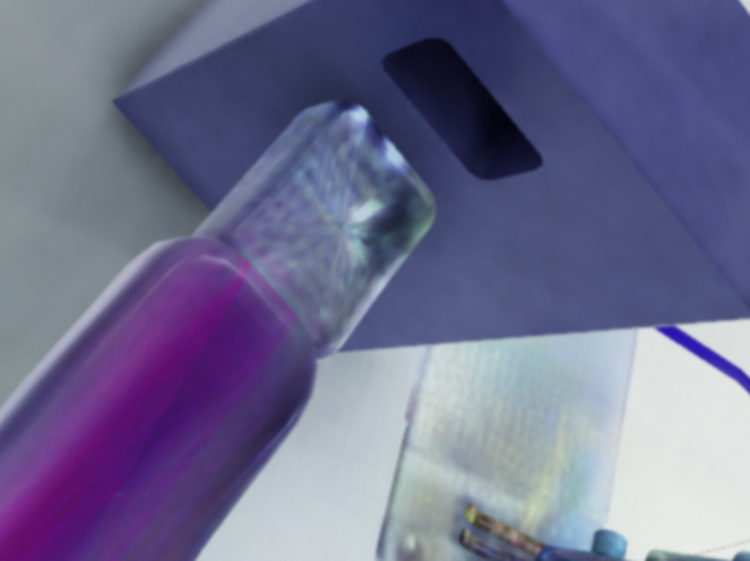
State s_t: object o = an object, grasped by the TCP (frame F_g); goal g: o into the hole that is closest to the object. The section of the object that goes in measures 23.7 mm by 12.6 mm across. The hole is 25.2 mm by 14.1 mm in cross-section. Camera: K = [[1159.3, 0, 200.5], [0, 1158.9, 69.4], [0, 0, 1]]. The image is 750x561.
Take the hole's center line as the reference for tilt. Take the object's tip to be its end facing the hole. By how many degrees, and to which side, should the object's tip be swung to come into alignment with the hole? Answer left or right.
2.0 degrees, left

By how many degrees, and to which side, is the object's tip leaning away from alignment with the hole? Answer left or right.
2.0 degrees, right

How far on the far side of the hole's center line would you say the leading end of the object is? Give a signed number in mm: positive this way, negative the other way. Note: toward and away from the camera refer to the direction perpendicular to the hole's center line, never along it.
9

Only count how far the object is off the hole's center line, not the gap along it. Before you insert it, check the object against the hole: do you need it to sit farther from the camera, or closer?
Closer

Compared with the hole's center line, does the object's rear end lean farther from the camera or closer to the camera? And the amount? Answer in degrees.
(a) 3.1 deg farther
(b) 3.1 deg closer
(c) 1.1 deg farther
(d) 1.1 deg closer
a

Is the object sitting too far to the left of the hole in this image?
Yes

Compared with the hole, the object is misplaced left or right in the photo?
Left

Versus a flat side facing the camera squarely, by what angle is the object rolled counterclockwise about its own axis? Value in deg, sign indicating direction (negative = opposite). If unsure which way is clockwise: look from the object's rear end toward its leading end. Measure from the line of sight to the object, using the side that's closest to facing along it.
-23.2
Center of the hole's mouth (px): [460, 111]
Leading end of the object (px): [377, 151]
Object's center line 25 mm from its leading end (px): [281, 273]
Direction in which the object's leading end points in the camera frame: [0.60, -0.63, 0.49]
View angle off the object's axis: 57.9 deg
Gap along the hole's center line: 8 mm
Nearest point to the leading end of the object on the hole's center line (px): [435, 147]
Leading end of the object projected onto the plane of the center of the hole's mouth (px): [402, 117]
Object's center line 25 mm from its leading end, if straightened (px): [288, 273]
